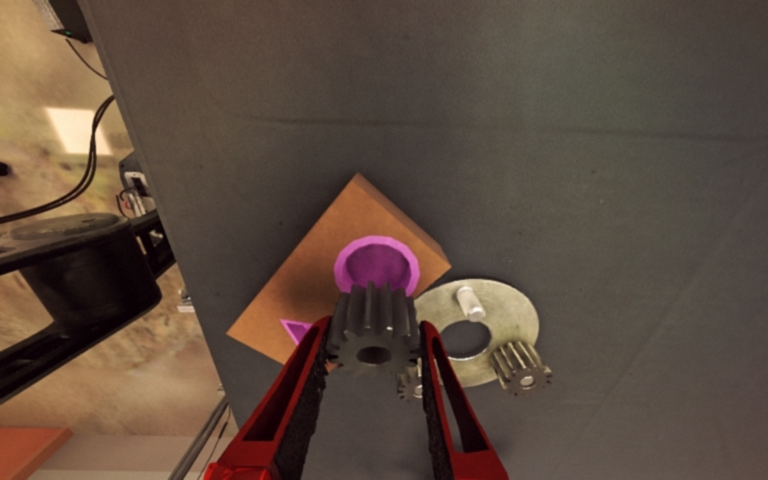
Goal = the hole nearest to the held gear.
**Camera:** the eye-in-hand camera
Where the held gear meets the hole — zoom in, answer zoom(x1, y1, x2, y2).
zoom(270, 220, 440, 390)
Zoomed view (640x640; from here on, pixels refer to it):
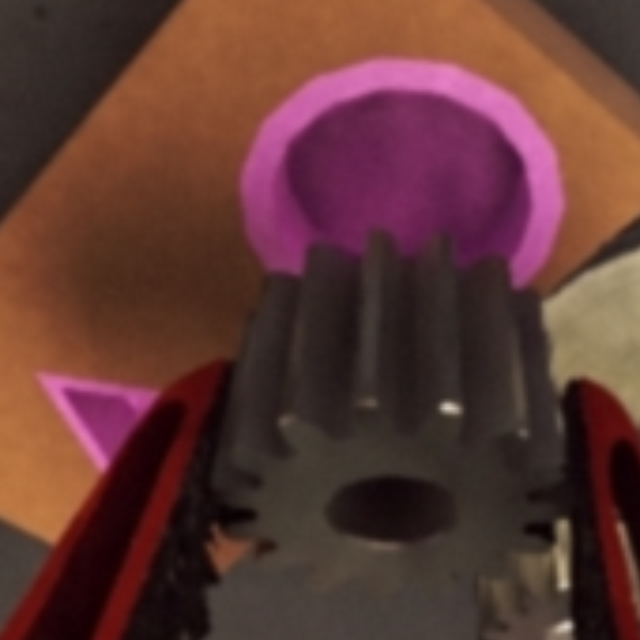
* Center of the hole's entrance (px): [401, 207]
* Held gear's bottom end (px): [398, 334]
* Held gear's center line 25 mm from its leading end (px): [393, 511]
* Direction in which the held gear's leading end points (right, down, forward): [-0.01, -0.56, 0.83]
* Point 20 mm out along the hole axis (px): [398, 277]
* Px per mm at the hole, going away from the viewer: 4.8
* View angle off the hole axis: 33 degrees
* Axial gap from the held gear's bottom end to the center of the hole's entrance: 3.33 cm
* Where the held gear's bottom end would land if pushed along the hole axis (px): [403, 206]
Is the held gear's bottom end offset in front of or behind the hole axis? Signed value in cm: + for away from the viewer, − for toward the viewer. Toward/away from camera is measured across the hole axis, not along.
-0.02
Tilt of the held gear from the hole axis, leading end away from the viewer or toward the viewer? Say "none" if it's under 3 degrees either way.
Toward
